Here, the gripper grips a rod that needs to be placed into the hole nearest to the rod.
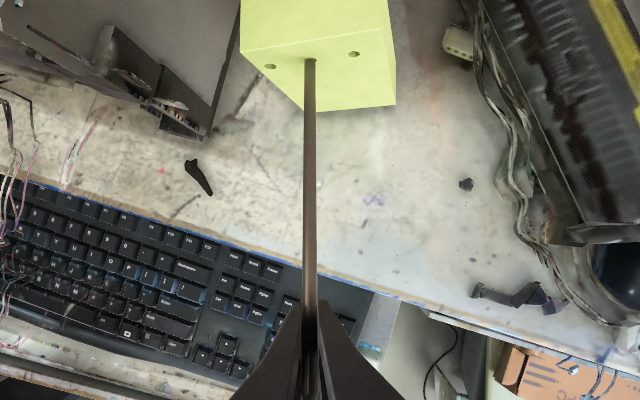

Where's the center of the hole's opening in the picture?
[310, 60]
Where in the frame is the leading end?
[309, 63]
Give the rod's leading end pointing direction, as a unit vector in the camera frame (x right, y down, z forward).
[-0.01, -0.94, 0.35]
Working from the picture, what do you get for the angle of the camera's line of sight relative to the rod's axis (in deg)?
46
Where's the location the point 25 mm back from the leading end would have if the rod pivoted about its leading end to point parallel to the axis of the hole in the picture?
[309, 113]
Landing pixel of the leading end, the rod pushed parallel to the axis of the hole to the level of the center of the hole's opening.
[309, 58]
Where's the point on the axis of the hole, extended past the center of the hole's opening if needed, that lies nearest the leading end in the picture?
[310, 64]
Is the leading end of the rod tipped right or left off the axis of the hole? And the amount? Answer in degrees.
0 degrees
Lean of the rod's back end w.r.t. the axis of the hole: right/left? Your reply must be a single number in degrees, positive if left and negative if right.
0
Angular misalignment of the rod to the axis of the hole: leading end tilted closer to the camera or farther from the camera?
farther
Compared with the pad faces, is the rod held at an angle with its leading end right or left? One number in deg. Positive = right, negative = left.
1
